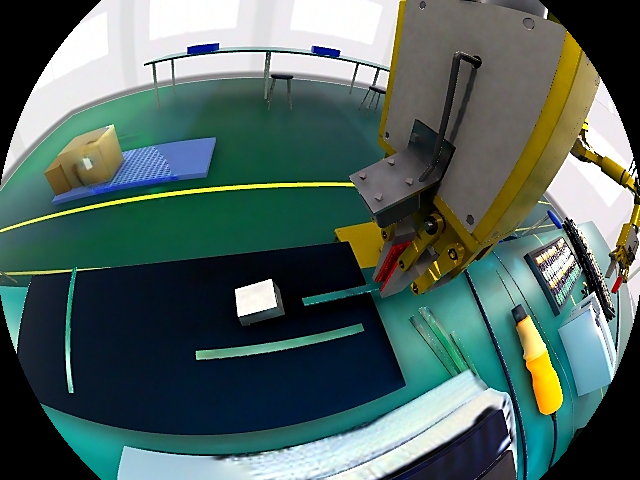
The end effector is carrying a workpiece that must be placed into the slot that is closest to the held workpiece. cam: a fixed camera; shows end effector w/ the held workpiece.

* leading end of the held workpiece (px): (303, 302)
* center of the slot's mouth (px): (276, 297)
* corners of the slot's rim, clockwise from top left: (275, 292), (276, 293), (278, 303), (277, 302)
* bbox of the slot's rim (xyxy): [275, 292, 278, 303]
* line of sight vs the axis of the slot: 78°
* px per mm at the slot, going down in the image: 1.3
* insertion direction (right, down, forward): [-0.95, 0.30, -0.05]
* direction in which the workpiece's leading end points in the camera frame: [-0.93, 0.10, -0.35]
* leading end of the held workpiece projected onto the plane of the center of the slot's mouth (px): (281, 308)
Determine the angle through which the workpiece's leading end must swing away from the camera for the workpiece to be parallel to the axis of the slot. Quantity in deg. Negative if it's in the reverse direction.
20
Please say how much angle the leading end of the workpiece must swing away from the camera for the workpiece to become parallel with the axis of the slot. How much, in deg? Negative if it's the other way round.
20
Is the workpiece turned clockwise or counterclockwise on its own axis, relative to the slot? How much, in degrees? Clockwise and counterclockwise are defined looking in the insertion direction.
Hard to tell from this view: probably between 40° clockwise and 7° counterclockwise. I'd look again from closer, or from another side.
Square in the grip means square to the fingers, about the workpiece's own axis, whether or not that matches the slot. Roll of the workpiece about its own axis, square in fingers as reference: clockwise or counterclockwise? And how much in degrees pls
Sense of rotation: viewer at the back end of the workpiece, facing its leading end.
Hard to tell from this view: probably between 32° clockwise and 15° counterclockwise. I'd look again from closer, or from another side.
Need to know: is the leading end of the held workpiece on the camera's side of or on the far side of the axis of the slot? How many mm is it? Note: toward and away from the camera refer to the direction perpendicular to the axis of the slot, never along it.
Unclear from this view: probably between 4.0 mm to the camera's side and 12.0 mm to the far side. A closer look or another angle would help.
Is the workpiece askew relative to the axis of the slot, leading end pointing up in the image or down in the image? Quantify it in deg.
up, 6°
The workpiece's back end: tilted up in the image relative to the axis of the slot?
no
